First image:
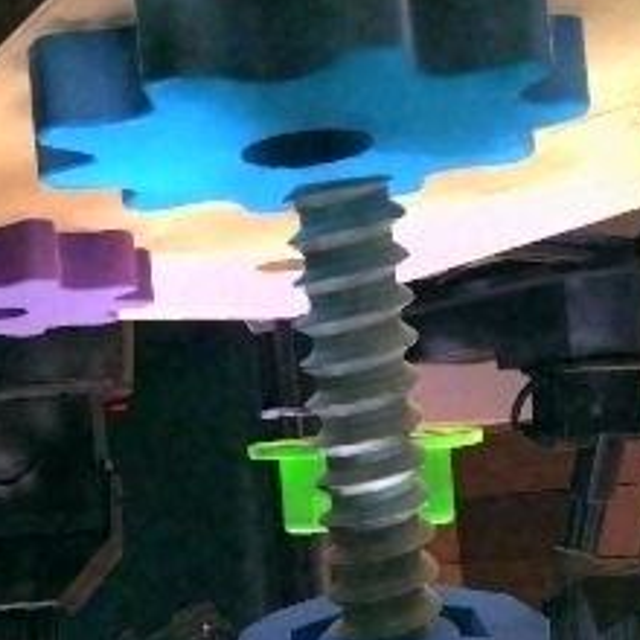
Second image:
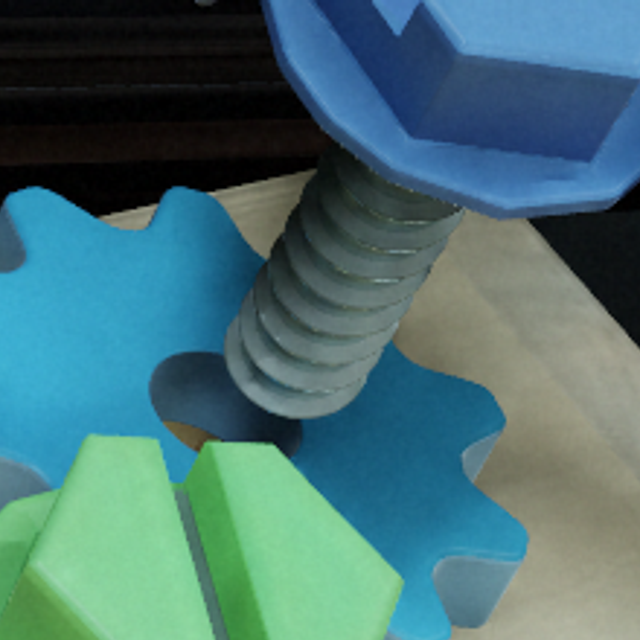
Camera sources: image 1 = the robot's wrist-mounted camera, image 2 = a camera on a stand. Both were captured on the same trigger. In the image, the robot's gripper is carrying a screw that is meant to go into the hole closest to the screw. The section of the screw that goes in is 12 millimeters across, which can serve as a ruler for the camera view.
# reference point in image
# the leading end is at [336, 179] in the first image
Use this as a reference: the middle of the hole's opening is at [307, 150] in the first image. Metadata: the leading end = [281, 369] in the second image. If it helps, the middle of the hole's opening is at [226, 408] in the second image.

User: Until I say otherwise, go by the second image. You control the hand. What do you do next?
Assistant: Swing the screw's back end 14° farther from the camera, pivoting on its leading end. Shift the screw 2.5 mm left and 2.9 mm closer to the camera. Then guide it straight in.
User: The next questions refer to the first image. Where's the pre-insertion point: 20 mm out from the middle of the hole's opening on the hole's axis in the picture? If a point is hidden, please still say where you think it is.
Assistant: [326, 352]
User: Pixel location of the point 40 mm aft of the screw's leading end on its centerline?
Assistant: [376, 575]
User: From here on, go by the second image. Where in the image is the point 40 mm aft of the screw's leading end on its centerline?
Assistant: [442, 82]
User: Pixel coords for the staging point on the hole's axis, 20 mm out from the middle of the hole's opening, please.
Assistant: [319, 232]
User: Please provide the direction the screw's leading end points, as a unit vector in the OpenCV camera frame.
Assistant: [-0.29, 0.51, 0.81]
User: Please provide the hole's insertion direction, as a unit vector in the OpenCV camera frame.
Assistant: [-0.36, 0.68, 0.64]
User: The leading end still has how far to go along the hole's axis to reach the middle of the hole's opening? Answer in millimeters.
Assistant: 3.9 mm
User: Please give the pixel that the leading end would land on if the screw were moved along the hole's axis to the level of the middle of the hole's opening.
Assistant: [263, 402]
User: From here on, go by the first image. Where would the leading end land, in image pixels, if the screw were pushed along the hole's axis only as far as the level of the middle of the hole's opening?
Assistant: [332, 139]
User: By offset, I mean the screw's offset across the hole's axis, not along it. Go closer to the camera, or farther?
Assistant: Farther.
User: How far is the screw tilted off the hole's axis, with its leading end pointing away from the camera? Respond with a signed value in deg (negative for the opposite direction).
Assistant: -14
